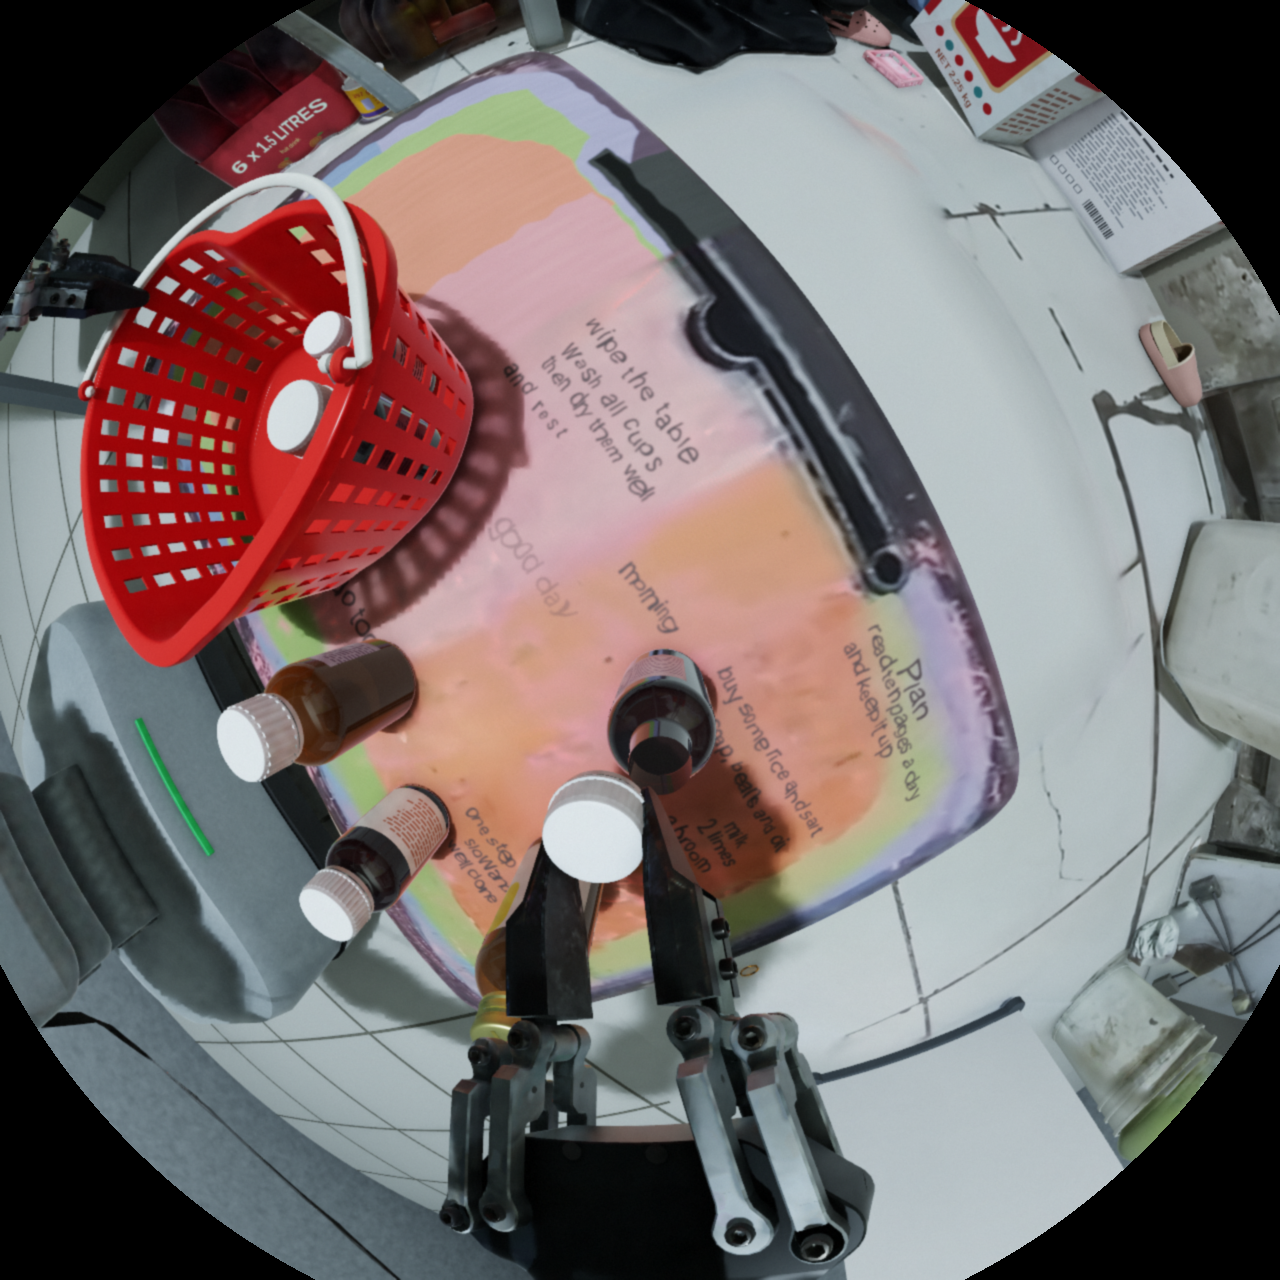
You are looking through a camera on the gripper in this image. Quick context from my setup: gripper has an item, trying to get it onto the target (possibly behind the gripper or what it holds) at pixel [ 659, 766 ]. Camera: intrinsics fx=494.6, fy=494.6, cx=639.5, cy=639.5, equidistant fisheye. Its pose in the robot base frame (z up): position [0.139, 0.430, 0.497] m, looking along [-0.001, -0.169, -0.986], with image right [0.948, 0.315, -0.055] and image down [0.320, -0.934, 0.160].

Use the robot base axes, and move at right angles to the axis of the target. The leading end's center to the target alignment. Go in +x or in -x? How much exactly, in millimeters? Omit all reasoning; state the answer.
+x, 13.2 mm

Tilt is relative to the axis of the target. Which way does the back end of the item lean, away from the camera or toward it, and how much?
Away from the camera, 3 degrees.

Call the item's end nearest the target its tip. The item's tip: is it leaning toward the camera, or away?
toward

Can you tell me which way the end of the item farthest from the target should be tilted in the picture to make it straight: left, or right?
Right

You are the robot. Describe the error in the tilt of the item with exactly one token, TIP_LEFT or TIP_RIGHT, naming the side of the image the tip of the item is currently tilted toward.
TIP_RIGHT

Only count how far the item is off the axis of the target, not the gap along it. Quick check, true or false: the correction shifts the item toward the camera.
True

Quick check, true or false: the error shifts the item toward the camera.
False

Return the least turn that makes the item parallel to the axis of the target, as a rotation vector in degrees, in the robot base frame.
[-4, 2, 0]

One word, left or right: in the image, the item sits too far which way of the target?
left

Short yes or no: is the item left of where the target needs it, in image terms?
Yes

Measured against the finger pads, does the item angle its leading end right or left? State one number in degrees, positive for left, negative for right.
2

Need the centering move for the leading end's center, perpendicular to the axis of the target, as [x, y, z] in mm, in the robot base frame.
[13.2, 10.0, 0.0]

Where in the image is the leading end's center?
[602, 811]

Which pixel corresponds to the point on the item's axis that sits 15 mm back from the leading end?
[593, 841]

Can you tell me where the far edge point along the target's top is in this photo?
[655, 794]

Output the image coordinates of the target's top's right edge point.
[692, 770]

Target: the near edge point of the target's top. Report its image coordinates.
[665, 736]

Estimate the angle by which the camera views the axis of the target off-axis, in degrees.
24°

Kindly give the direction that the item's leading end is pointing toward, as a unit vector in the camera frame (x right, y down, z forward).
[0.10, -0.21, 0.97]

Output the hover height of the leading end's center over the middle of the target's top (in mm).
21.2 mm

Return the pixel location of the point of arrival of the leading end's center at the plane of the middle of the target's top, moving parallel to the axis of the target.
[611, 780]
